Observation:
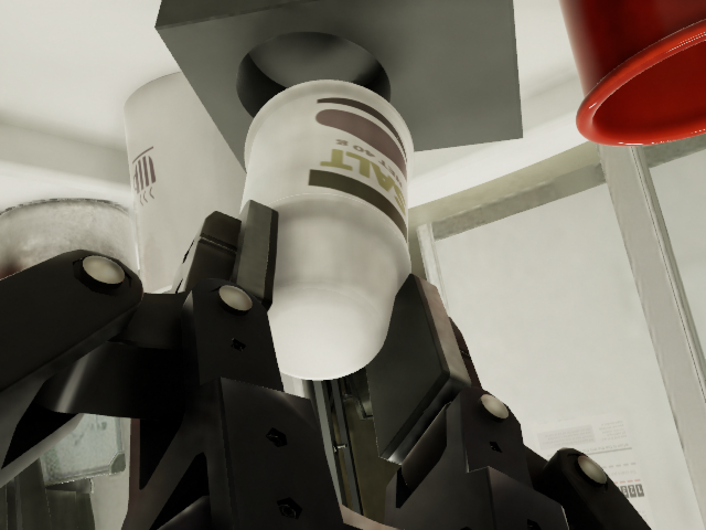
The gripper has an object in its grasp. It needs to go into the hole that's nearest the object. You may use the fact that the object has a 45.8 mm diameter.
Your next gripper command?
Tilt the object's tail end 21 deg away from the camera, pivoting on its leading end. Shift the object 6.3 mm left and 10.4 mm away from the camera. Then guide it straight in.
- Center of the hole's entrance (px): (313, 92)
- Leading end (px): (329, 158)
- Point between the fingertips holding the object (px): (319, 276)
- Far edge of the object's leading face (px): (322, 225)
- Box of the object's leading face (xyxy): [245, 79, 413, 225]
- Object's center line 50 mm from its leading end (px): (319, 276)
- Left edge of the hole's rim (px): (235, 84)
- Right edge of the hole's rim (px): (390, 100)
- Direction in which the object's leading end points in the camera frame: [0.02, -0.63, 0.77]
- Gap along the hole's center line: 33.0 mm
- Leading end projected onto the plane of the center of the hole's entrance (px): (336, 69)
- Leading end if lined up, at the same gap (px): (305, 178)
